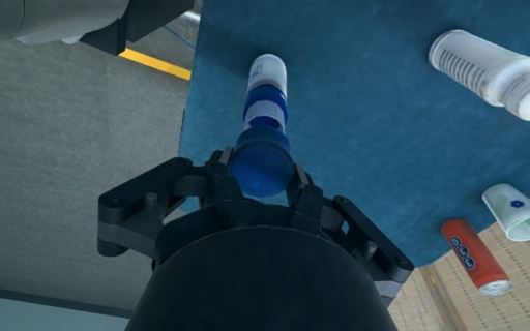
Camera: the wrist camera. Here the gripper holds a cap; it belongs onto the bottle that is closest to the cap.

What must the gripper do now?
Swing the cap's back end 6 degrees farther from the camera, pivoting on its leading end. Move the cap 3 mm farther from the camera. Then push it straight on.
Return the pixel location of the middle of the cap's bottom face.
[262, 151]
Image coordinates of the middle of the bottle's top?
[264, 132]
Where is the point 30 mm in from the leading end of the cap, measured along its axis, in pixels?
[261, 171]
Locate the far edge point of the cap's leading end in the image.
[261, 174]
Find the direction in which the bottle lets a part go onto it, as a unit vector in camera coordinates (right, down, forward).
[0.03, -0.63, 0.77]
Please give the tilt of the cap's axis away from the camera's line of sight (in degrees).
30 degrees
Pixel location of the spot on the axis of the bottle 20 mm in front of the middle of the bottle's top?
[263, 144]
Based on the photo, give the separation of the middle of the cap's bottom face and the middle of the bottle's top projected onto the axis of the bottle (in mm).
34 mm
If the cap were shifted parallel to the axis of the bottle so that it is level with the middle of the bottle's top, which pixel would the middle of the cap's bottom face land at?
[264, 129]
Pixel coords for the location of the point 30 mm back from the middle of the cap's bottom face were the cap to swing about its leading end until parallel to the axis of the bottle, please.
[261, 175]
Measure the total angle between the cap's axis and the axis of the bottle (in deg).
6 degrees
